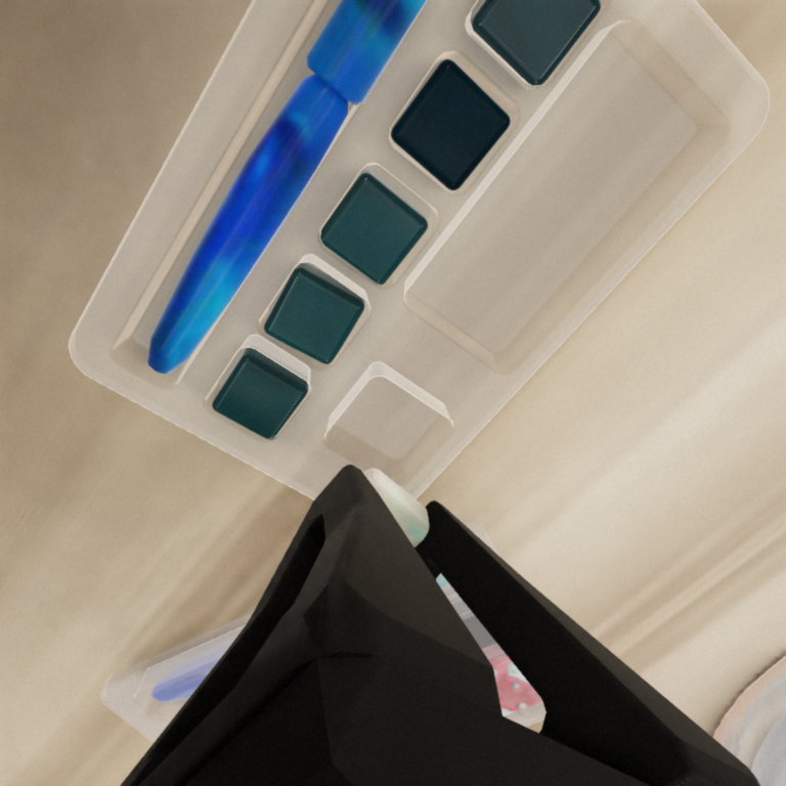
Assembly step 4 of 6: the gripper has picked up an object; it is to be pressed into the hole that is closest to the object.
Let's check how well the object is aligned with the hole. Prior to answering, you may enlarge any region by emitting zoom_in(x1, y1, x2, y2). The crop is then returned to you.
zoom_in(240, 310, 530, 600)
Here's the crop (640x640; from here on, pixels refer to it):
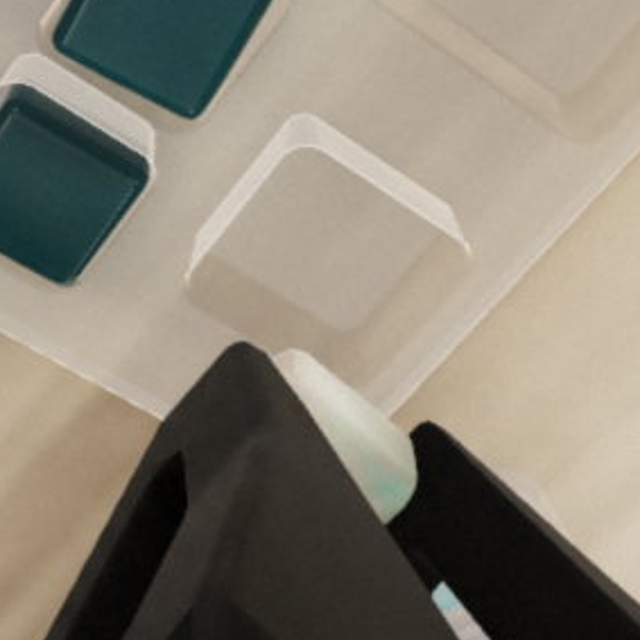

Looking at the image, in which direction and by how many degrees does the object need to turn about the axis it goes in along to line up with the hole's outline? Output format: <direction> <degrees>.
counterclockwise 8.9

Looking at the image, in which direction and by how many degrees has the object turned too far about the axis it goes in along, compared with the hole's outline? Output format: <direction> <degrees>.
clockwise 8.9

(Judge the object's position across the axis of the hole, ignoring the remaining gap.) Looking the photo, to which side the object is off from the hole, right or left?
Left

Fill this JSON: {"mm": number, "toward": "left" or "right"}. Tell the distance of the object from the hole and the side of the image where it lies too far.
{"mm": 5, "toward": "left"}

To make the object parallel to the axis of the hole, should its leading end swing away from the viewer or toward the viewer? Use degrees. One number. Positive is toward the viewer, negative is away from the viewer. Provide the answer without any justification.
-0.9

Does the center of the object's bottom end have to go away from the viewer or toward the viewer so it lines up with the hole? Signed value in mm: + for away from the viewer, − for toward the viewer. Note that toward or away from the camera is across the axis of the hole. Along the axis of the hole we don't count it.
-2

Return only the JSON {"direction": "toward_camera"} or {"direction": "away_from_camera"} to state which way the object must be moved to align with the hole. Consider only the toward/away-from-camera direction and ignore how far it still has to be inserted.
{"direction": "toward_camera"}

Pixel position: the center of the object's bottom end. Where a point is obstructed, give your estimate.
(298,439)

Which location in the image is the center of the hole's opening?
(328,274)

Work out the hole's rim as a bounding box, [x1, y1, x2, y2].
[173, 135, 484, 398]

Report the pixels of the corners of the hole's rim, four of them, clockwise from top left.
(299,135), (484,257), (354,398), (173,291)

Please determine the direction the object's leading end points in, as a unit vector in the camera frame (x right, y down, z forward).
[-0.05, -0.48, 0.88]

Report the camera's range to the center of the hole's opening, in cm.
16.2 cm

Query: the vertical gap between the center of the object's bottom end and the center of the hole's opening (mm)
30
